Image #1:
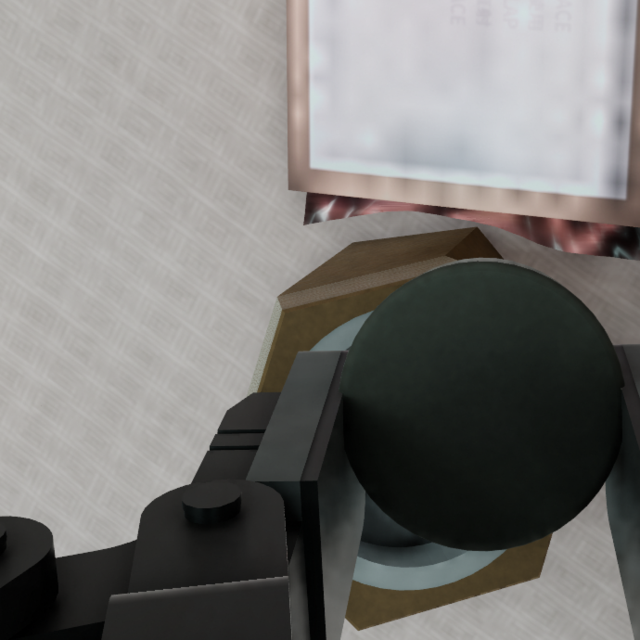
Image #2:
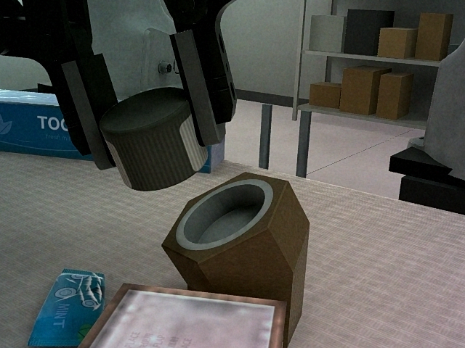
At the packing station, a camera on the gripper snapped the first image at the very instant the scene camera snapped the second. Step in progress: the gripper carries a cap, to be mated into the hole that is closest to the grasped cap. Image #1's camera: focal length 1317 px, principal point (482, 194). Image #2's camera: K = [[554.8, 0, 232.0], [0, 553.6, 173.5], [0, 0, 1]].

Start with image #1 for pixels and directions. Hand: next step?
Swing the cap's tail end 11° right and 2° down in the image, pivoting on its leading end. Move the cap 4 mm left and 15 mm down in the image. Then slide it straight in.
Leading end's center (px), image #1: (483, 382)
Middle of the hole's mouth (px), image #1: (413, 447)
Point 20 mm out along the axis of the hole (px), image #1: (434, 477)
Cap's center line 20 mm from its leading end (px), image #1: (482, 403)
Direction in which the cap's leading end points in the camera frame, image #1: [0.01, 0.03, 1.00]
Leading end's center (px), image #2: (166, 166)
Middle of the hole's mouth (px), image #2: (223, 212)
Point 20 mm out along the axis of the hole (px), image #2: (199, 172)
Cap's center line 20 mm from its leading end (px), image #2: (146, 115)
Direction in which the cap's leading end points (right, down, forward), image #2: [0.26, 0.82, 0.51]
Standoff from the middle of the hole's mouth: 34 mm
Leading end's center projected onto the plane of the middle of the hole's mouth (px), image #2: (210, 238)
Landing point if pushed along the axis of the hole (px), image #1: (440, 347)
